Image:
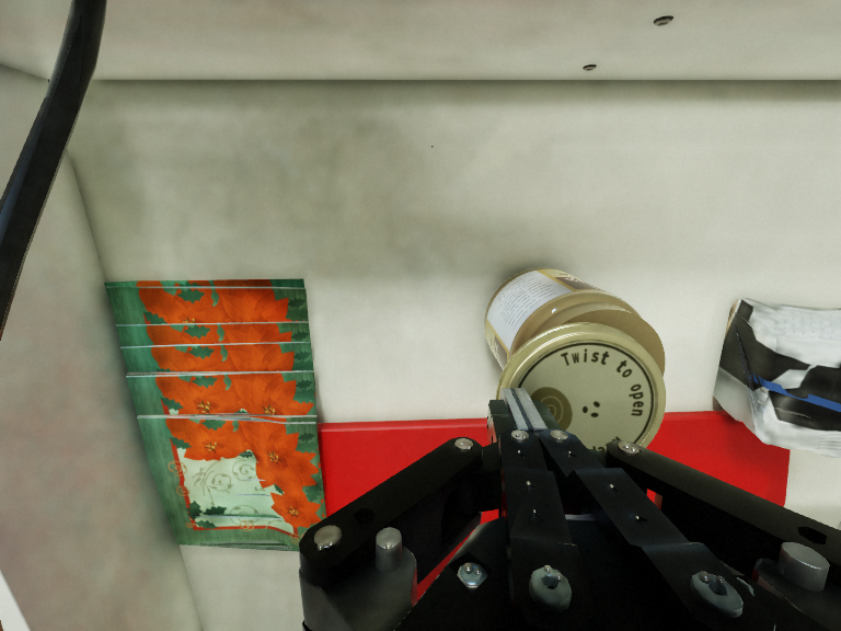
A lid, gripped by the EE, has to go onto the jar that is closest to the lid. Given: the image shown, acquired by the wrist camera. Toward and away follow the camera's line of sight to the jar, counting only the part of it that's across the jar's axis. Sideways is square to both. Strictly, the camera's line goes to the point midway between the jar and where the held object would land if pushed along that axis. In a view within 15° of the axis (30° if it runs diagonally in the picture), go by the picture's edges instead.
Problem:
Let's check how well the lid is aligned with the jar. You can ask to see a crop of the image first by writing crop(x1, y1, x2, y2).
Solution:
crop(410, 260, 740, 590)
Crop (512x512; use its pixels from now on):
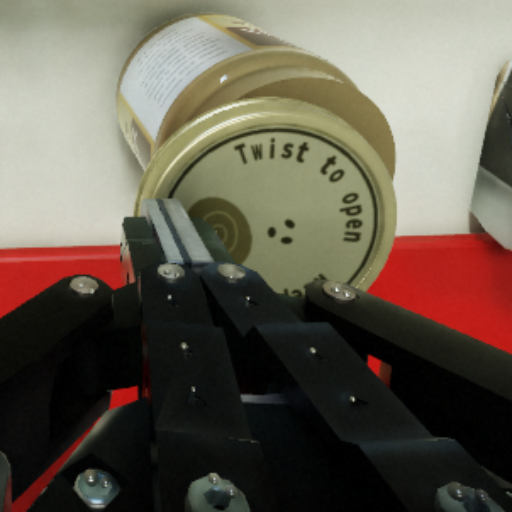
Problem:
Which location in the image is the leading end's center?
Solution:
(257, 215)
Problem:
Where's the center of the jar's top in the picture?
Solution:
(289, 179)
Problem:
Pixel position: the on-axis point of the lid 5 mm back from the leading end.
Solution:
(263, 223)
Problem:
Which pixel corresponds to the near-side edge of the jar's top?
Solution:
(223, 108)
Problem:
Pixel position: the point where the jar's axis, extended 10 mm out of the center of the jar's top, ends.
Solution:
(306, 195)
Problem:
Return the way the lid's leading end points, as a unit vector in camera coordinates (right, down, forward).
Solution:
[0.04, -0.23, 0.97]
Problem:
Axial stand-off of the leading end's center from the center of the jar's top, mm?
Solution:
8 mm
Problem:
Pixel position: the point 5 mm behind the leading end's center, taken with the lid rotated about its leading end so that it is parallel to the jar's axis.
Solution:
(264, 224)
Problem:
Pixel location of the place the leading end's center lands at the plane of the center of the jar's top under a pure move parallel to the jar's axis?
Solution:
(245, 202)
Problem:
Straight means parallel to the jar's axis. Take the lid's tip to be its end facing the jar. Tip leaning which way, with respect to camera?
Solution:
Away from the camera.
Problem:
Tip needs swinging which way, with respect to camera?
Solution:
Toward the camera.
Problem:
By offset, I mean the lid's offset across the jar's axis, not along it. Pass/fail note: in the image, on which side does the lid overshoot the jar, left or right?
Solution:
Left
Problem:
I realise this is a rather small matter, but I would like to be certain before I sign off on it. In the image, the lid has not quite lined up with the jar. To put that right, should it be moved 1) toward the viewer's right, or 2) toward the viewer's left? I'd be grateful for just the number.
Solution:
1
